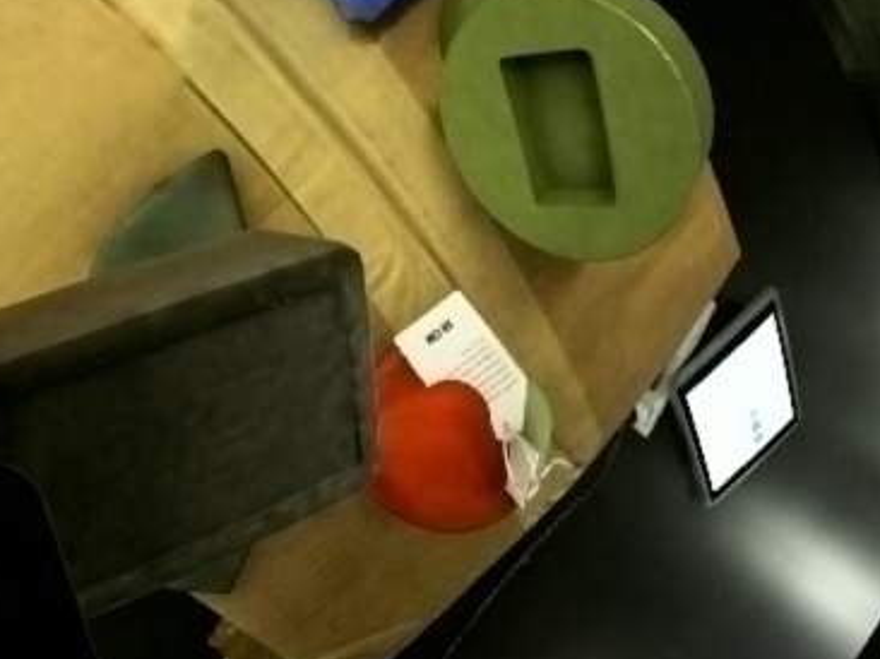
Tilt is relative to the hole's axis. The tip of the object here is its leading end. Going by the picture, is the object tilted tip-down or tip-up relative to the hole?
tip-down

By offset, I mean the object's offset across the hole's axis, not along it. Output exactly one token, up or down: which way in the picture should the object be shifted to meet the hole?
up

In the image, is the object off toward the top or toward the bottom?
Bottom

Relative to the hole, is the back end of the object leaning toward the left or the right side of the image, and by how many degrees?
Toward the left side, 16 degrees

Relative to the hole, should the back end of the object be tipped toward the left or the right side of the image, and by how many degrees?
Toward the right side, 16 degrees
